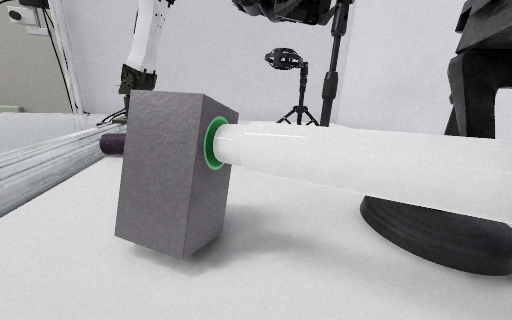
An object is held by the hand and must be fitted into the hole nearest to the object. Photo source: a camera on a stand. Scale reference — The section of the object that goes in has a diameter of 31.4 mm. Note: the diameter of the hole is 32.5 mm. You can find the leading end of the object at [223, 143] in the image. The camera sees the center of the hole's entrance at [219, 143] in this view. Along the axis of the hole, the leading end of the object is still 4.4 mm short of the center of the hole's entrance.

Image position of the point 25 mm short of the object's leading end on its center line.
[258, 147]

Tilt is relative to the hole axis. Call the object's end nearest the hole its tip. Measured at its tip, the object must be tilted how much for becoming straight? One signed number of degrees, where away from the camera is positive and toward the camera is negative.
-3°

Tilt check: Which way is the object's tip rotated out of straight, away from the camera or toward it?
The tip is rotated 3° away from the camera.

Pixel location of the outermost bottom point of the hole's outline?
[216, 167]

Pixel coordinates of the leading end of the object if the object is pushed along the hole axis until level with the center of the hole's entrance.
[217, 142]

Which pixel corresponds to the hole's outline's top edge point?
[222, 119]

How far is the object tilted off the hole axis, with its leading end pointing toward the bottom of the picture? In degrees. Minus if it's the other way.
0
